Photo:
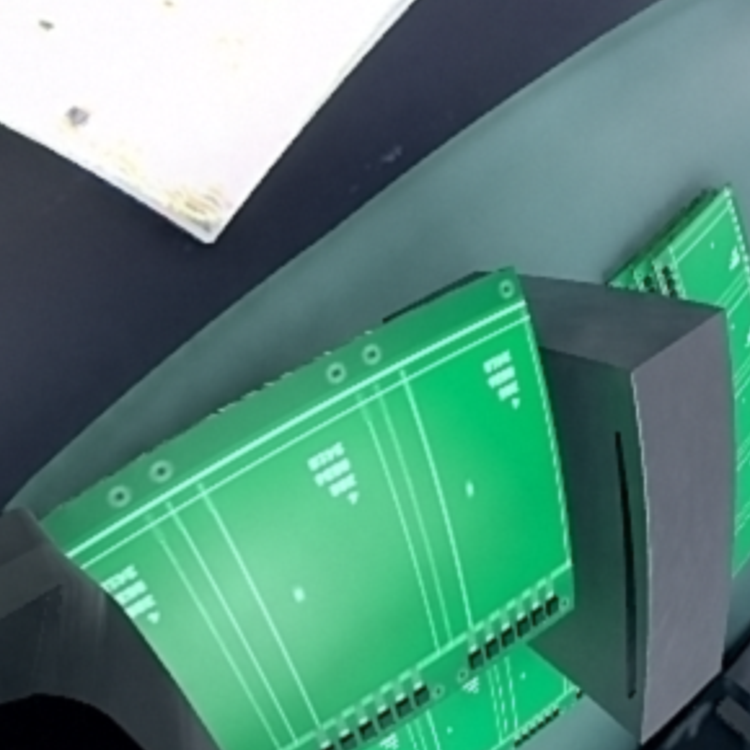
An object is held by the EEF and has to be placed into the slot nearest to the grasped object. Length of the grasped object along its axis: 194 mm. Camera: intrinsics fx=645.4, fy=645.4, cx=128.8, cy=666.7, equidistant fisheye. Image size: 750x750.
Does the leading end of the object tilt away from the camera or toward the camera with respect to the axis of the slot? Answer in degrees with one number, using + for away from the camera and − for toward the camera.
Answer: +1

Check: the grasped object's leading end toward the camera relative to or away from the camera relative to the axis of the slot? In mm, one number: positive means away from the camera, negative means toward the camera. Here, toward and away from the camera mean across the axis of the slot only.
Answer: -21

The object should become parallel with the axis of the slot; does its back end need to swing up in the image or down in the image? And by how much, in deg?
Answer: 1° down

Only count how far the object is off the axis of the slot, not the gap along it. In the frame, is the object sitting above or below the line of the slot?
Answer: Above
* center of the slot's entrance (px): (629, 585)
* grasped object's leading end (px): (556, 458)
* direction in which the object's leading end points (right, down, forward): [0.85, -0.51, -0.10]
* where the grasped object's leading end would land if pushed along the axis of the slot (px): (589, 435)
